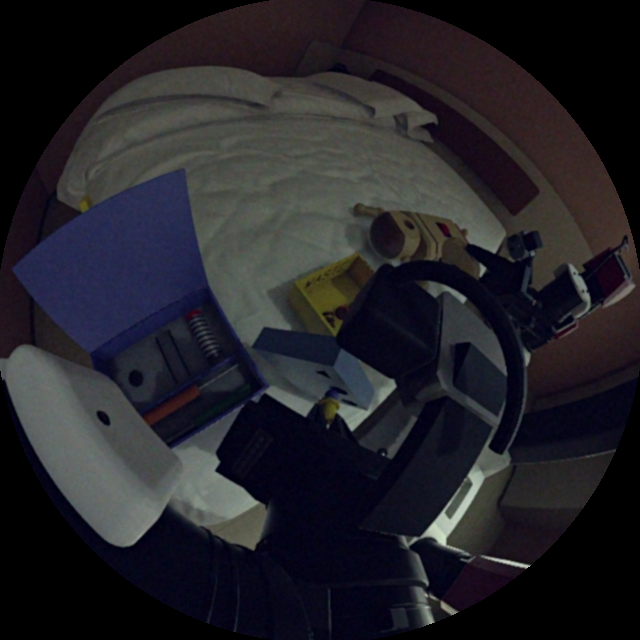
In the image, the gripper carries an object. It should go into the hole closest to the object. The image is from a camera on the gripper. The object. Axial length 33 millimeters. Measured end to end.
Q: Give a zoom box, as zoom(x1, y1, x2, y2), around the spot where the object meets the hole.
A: zoom(280, 360, 380, 460)
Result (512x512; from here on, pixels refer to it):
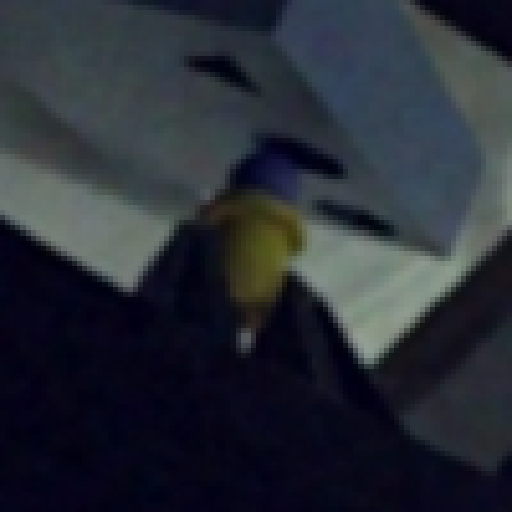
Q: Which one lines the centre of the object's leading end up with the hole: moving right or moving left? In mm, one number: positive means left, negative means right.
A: -4.4
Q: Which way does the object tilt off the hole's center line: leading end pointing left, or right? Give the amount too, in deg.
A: Left, 7 degrees
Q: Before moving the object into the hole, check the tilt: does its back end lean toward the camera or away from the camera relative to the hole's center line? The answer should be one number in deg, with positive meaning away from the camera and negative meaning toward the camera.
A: -25
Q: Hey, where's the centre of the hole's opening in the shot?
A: [298, 156]
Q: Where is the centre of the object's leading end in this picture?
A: [268, 168]
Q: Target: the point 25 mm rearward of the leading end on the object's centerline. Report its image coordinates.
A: [238, 277]
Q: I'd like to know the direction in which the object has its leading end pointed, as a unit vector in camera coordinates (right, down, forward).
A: [0.24, -0.52, 0.82]
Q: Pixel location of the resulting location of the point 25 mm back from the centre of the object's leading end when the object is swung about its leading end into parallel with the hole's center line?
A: [214, 291]
